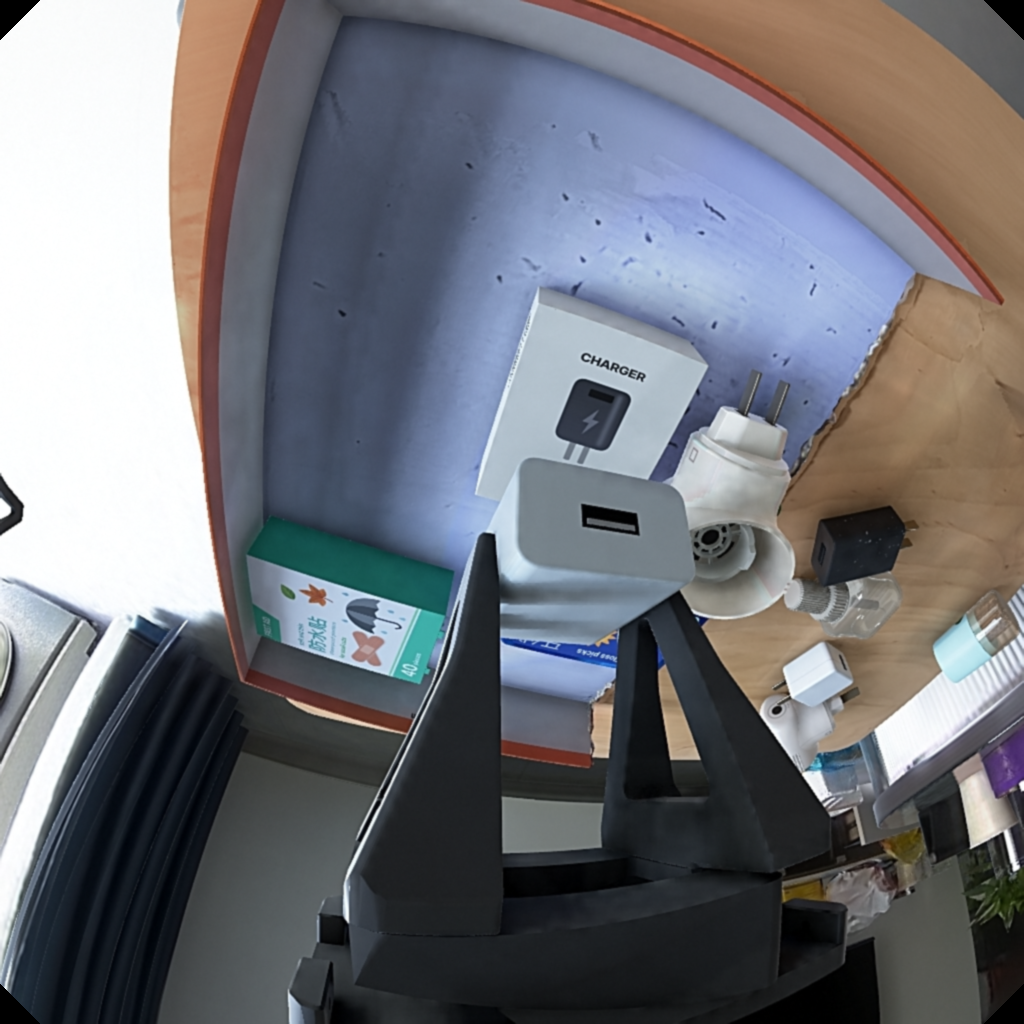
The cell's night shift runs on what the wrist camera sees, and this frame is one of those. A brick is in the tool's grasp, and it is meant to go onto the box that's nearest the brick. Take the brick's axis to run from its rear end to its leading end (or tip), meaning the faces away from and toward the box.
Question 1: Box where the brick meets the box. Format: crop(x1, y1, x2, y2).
crop(260, 150, 800, 690)
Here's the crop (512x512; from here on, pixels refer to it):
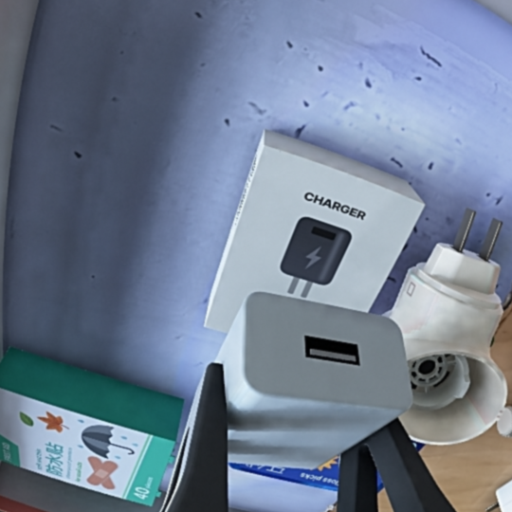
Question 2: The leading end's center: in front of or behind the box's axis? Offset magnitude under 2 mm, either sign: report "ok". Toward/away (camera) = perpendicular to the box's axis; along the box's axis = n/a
ok
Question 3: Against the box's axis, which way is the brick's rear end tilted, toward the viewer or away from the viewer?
away
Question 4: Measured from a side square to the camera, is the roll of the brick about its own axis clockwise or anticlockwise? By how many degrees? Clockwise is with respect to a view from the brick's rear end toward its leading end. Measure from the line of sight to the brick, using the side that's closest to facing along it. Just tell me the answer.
clockwise, 22°
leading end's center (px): [290, 353]
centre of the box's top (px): [308, 268]
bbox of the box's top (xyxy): [202, 143, 427, 364]
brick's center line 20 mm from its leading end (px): [292, 424]
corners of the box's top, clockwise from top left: [263, 143], [427, 204], [339, 364], [202, 327]
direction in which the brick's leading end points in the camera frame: [0.02, -0.86, 0.51]
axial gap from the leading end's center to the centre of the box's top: 43.7 mm
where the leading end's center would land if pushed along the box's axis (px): [286, 270]
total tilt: 21°
